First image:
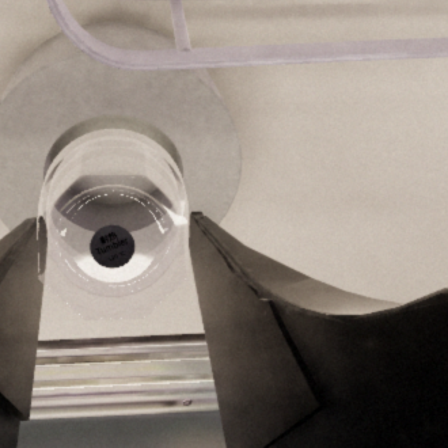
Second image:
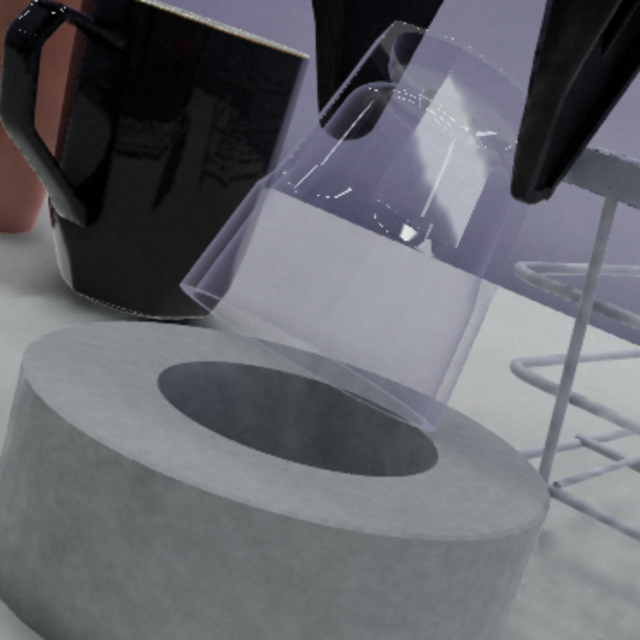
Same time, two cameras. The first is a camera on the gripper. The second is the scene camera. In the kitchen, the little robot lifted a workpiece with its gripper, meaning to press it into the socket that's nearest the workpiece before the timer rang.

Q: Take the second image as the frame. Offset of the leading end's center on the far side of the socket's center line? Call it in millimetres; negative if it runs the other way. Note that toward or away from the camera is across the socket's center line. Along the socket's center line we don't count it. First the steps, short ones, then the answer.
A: The second image: leading end at (309, 360), socket at (302, 415)
The first image: leading end at (114, 201), socket at (114, 179)
Let g be the gap along the axis, d the offset away from the second image's camera, and s the offset to the right in the second image
s ≈ -1.9 mm
In the second image it looks 12.1 mm out along the axis: 0.96 g + 0.29 d = 12.1
In the first image it looks 9.6 mm out along the axis: 0.53 g - 0.69 d - 0.49 s = 9.6
Solving: g = 13.3 mm, d = -2.3 mm
So: -2.3
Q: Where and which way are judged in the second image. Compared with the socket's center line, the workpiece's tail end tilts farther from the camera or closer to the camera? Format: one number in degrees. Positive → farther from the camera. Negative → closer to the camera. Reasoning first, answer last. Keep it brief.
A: If it were straight, the workpiece would be seen about 75° from end-on
It's seen about 95° from end-on
Its tail end leans 95 - 75 = 20° farther from the camera, so its leading end points closer to the camera
So: +20
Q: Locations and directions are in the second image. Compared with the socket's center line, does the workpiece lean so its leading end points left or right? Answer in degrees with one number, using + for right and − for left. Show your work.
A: Leading end at (309, 360)
50 mm back along its center line: (419, 170)
If it were straight, that would be at (374, 140)
The difference has a component of 53.1 px right
At about 4.65 px/mm, that's 53.1 / 4.65 = 11.4 mm
Its tail end leans asin(11.4 / 50) = 13° that way, so its leading end points left
So: -13
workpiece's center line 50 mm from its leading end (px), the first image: (113, 230)
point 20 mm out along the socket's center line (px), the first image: (114, 204)
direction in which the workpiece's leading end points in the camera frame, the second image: [-0.48, 0.87, -0.09]
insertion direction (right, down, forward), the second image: [-0.32, 0.91, 0.28]
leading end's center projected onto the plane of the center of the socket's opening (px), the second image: (293, 415)
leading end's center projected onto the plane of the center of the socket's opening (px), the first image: (113, 184)
